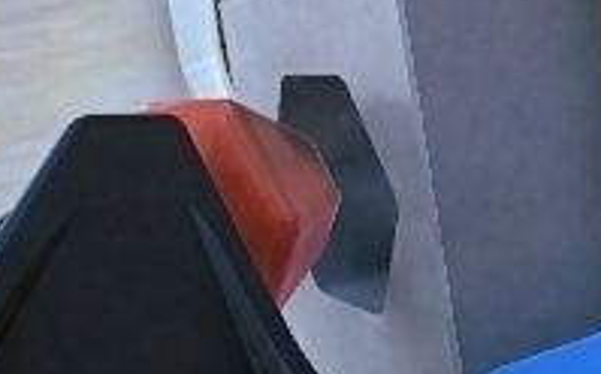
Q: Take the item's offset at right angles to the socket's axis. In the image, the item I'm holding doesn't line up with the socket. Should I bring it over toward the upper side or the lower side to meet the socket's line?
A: lower
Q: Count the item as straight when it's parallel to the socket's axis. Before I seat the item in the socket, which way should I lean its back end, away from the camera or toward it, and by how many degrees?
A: Away from the camera, by 21 degrees.
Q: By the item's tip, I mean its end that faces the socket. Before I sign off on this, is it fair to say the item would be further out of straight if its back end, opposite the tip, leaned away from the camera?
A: No
